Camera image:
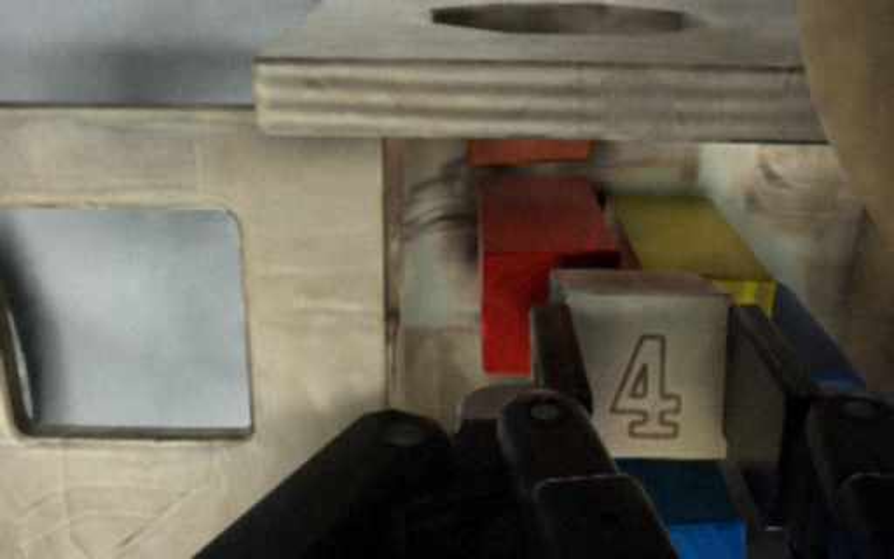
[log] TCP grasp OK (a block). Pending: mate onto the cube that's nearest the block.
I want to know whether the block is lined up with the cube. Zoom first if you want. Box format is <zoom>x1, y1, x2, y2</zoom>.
<zoom>390, 59, 890, 559</zoom>
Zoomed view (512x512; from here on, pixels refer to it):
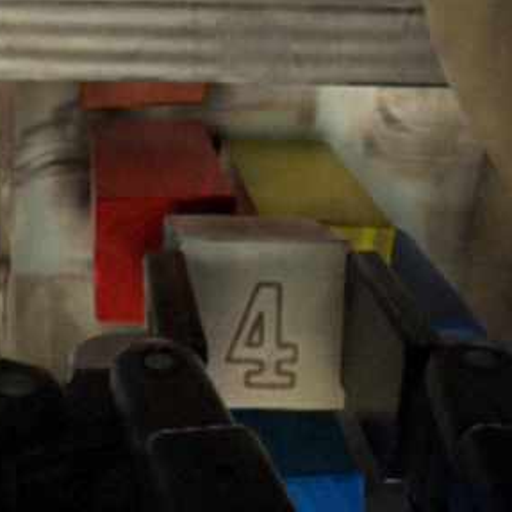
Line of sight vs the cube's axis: 24.8°

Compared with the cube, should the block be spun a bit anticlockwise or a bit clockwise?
anticlockwise
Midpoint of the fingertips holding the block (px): [256, 298]

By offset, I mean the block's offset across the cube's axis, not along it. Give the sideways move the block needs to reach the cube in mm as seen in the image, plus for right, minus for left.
-12.3 mm

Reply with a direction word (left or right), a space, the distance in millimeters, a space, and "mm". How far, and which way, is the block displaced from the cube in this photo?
right 12.3 mm

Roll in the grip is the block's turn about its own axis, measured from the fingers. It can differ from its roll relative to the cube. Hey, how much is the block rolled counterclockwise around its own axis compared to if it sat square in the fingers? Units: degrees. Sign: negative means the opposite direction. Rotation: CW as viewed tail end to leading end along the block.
-1.1

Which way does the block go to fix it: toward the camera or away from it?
Toward the camera, 4.1 mm.

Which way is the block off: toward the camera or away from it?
Away from the camera, 4.1 mm.
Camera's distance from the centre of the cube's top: 20.6 cm

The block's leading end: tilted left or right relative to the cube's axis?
Left
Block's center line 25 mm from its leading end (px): [259, 320]
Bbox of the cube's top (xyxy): [94, 196, 238, 324]
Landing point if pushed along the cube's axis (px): [227, 263]

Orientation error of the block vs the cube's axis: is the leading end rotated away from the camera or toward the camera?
Away
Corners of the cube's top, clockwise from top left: [94, 197], [238, 196], [230, 323], [94, 324]
